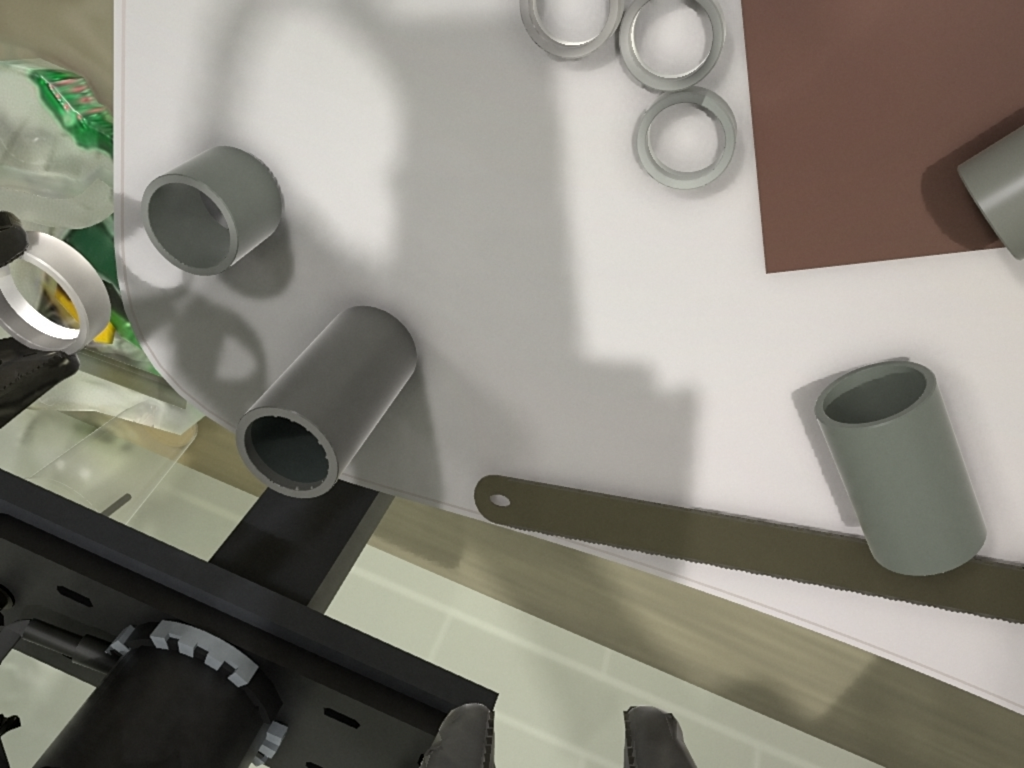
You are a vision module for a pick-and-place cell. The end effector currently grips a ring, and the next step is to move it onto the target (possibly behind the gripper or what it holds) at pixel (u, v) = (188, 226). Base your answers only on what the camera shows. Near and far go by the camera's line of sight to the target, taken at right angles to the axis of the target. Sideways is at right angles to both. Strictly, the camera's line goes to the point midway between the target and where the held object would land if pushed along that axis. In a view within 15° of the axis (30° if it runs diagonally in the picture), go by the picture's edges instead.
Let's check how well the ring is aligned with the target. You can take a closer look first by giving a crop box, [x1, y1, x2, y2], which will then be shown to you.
[0, 80, 360, 440]
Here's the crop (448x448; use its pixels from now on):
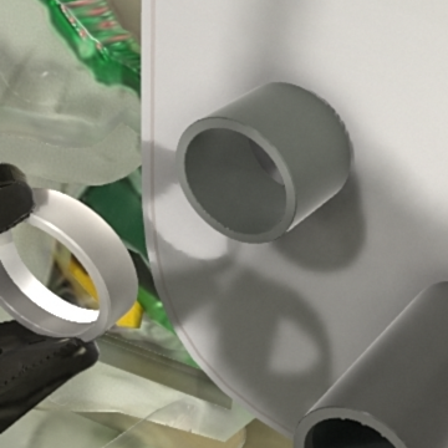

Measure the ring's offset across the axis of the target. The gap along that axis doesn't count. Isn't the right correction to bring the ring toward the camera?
Yes

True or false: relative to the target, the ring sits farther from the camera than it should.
True
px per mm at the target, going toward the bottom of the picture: 5.5
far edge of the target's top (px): [192, 209]
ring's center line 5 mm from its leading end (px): [50, 270]

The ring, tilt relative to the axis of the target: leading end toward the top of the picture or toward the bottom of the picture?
up

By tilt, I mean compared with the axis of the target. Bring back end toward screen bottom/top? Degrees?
Toward screen top, 4°
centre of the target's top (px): [234, 182]
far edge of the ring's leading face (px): [30, 282]
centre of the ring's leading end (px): [70, 255]
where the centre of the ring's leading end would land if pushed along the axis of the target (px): [183, 185]
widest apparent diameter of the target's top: 145 px
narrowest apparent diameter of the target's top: 101 px
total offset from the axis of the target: 12.0 mm
